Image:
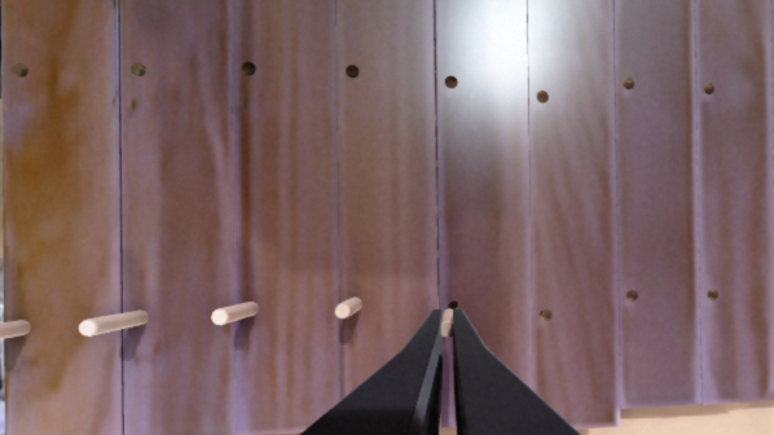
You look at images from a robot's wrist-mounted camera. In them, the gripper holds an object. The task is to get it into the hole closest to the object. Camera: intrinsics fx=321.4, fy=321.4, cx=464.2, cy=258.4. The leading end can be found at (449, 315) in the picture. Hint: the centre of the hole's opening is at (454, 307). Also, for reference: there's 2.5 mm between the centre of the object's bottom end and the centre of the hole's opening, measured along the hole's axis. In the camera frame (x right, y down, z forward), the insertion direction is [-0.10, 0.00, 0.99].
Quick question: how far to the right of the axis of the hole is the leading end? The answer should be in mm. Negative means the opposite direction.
-2.4
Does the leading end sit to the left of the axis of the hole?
yes
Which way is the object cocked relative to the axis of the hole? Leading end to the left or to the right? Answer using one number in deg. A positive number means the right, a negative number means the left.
4
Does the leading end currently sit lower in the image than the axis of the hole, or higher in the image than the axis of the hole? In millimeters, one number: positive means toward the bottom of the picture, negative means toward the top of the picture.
2.8
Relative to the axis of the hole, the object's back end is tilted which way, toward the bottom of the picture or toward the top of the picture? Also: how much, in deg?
1° up
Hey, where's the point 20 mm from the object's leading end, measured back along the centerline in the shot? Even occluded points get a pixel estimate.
(447, 323)
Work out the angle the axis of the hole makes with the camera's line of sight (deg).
9
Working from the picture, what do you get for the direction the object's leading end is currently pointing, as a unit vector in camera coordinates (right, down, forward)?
[-0.03, 0.02, 1.00]
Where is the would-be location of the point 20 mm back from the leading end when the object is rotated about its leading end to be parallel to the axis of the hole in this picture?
(452, 325)
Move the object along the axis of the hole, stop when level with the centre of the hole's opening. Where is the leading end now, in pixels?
(448, 314)
